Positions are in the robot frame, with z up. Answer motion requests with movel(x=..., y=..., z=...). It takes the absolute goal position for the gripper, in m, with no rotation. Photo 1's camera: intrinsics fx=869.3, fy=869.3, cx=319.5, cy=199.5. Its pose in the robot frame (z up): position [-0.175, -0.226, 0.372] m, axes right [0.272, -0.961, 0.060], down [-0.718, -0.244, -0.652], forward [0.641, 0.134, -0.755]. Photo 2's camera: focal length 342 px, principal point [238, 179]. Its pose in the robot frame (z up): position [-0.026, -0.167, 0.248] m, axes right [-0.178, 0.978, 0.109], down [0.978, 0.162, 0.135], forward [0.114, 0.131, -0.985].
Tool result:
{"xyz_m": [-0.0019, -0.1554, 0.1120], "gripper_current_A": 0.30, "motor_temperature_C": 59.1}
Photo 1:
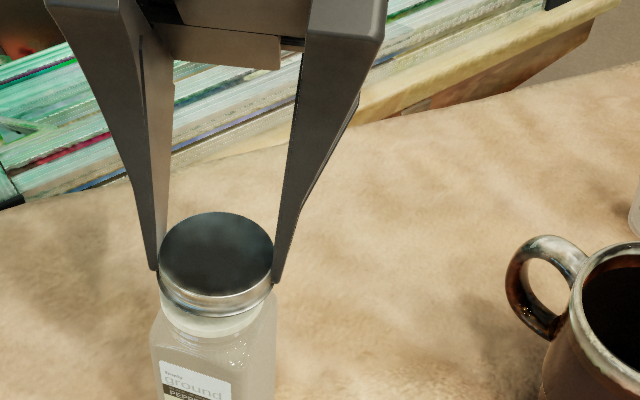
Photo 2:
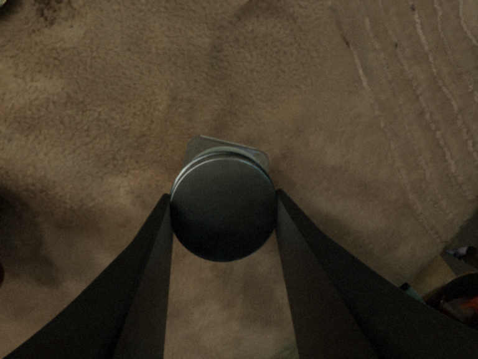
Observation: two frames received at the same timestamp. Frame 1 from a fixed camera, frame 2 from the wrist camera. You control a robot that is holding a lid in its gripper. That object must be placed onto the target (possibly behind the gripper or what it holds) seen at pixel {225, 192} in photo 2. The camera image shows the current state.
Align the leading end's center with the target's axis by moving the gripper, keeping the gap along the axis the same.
movel(x=-0.0060, y=-0.1550, z=0.1120)
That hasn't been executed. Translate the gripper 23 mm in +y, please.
movel(x=-0.0019, y=-0.1324, z=0.1120)
